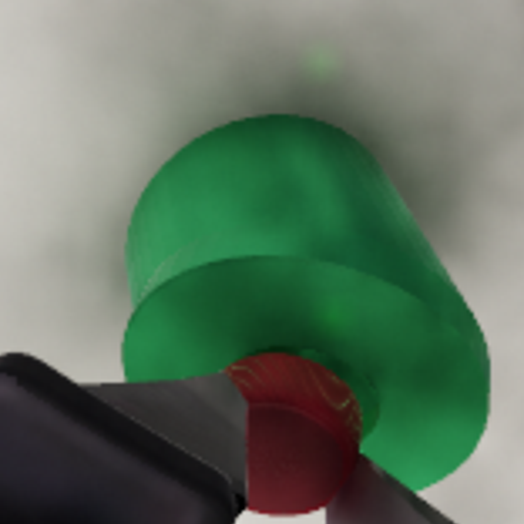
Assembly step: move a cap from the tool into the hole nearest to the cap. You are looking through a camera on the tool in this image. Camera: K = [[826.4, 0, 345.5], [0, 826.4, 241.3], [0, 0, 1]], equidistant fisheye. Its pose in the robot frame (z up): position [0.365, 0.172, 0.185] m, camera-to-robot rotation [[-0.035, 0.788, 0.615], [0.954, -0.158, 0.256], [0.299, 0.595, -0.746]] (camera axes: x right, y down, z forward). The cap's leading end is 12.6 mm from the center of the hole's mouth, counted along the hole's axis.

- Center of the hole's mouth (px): [299, 402]
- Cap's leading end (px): [281, 420]
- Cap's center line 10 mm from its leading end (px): [275, 454]
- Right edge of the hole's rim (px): [378, 421]
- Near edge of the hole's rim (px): [313, 350]
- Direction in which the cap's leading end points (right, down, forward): [0.06, -0.45, 0.89]
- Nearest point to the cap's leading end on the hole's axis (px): [288, 450]
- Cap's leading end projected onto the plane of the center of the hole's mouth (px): [293, 372]
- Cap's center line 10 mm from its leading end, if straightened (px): [271, 461]
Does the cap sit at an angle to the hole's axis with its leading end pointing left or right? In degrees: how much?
Left, 2 degrees
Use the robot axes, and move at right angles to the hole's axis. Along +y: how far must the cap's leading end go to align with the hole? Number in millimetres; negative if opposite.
1.1
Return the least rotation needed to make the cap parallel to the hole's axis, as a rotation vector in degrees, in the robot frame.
[4, 11, 5]
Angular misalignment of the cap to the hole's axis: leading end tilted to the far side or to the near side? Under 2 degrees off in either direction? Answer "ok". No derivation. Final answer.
Far side
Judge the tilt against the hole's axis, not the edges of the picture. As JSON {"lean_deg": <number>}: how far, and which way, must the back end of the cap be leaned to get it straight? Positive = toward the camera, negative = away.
{"lean_deg": -13}
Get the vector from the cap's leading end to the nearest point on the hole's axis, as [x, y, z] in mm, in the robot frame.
[9.4, 1.1, 0.3]
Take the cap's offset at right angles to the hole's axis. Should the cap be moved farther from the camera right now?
Yes
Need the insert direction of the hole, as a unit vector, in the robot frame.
[-0.02, 0.43, -0.90]
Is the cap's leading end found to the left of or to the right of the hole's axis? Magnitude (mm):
Left, 2.7 mm
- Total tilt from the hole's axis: 13 degrees
